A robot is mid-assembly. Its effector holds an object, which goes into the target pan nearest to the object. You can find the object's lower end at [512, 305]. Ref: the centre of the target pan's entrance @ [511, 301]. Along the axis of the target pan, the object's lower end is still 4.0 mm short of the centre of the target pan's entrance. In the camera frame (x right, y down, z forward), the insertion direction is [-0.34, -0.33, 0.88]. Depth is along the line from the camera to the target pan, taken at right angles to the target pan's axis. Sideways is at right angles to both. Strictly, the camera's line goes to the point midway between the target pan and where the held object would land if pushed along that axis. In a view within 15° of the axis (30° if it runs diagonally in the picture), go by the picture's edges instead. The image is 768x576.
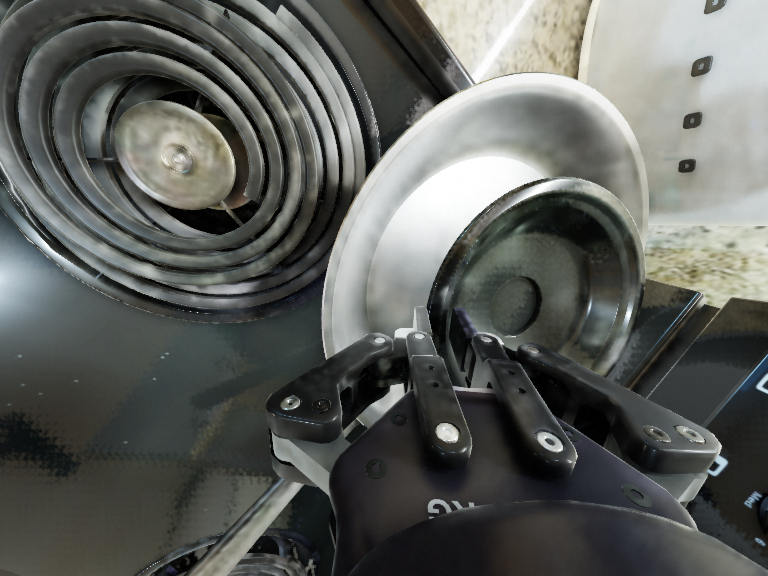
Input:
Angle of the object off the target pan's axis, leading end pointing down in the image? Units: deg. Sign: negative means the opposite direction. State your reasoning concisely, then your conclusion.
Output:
Leading end at [512, 305]
30 mm back along its center line: [541, 318]
If it were straight, that would be at [544, 321]
The difference has a component of 1.6 px up in the image
At about 1.41 px/mm, that's 1.6 / 1.41 = 1.1 mm
Its tail end leans asin(1.1 / 30) = 2° that way, so its leading end points down in the image
Answer: 2
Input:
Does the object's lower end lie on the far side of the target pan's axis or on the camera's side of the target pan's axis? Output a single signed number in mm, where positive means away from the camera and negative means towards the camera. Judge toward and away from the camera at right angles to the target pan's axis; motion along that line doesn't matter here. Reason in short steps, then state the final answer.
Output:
Leading end at [512, 305], target pan at [511, 301]
Gap along the axis ≈ 4.0 mm
Pushed straight in, it lands at [508, 303]
Its miss has a component of 1.5 px towards the camera
Scale that way ≈ 0.82 px/mm
Offset = 1.5 / 0.82 = 1.8 mm
Answer: -1.8
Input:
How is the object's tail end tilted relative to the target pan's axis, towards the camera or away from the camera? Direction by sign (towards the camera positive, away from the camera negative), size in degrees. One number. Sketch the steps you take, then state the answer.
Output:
If it were straight, the object would be seen about 52° from end-on
It's seen about 45° from end-on
Its tail end leans 52 - 45 = 7° towards the camera, so its leading end points away from the camera
Answer: 7
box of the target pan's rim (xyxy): [328, 82, 639, 444]
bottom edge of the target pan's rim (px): [426, 445]
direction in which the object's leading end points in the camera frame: [-0.25, -0.25, 0.93]
